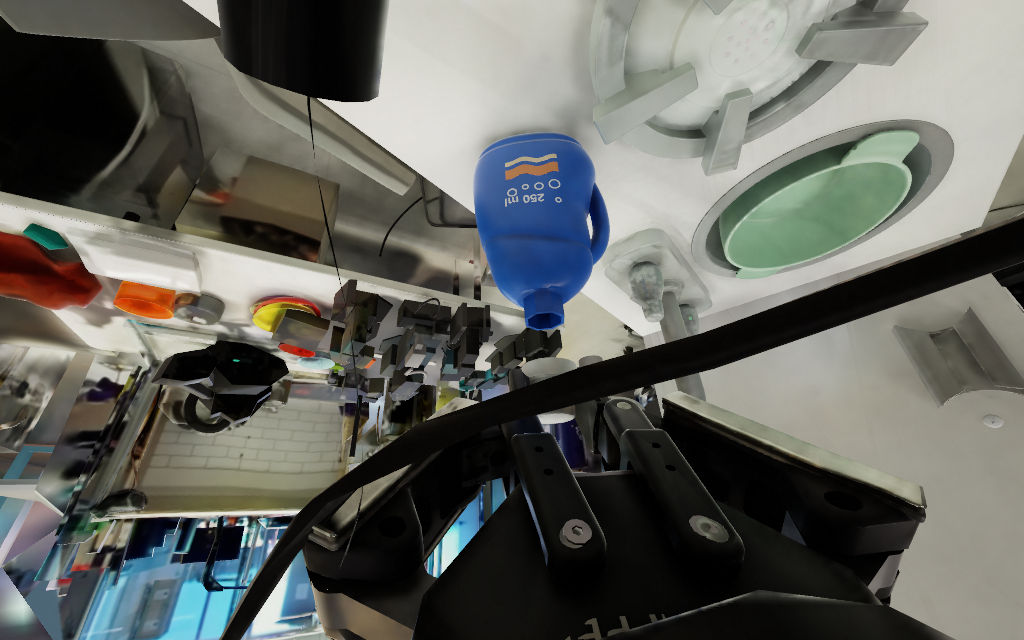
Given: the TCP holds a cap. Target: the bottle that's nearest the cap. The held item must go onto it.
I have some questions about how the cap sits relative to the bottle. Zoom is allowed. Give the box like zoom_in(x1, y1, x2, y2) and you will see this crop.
zoom_in(460, 260, 630, 430)
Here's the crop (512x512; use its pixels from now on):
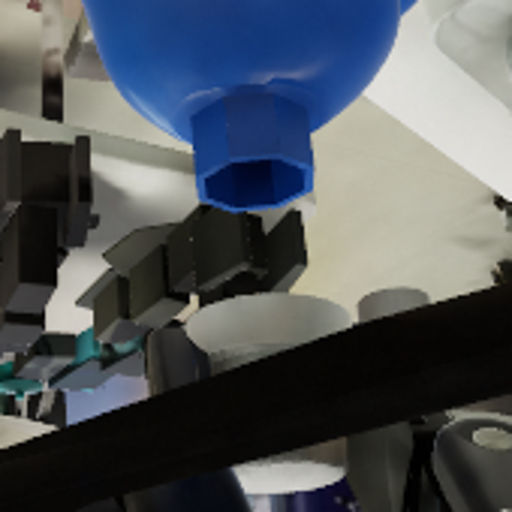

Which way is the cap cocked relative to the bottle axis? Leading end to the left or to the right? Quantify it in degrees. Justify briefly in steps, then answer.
Leading end at [267, 321]
20 mm back along its center line: [279, 454]
If it were straight, that would be at [281, 454]
The difference has a component of 2.2 px to the left
At about 7.06 px/mm, that's 2.2 / 7.06 = 0.3 mm
Its tail end leans asin(0.3 / 20) = 1° that way, so its leading end points to the right
Answer: right, 1°

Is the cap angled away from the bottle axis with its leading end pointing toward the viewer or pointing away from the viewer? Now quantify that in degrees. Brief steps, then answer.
Leading end at [267, 321]
20 mm back along its center line: [279, 454]
If it were straight, that would be at [281, 454]
The difference has a component of 0.1 px away from the viewer
At about 1.73 px/mm, that's 0.1 / 1.73 = 0.1 mm
Its tail end leans asin(0.1 / 20) = 0° that way
Answer: 0°

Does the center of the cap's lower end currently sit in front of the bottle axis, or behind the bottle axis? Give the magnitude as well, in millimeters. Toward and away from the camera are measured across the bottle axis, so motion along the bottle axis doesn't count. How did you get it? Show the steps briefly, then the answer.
Leading end at [267, 321], bottle at [255, 184]
Gap along the axis ≈ 22.3 mm
Pushed straight on, it lands at [254, 191]
Its miss has a component of 6.6 px away from the viewer
Scale that way ≈ 2.88 px/mm
Offset = 6.6 / 2.88 = 2.3 mm
Answer: behind, 2.3 mm
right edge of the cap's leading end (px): [352, 315]
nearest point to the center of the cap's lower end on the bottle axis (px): [269, 316]
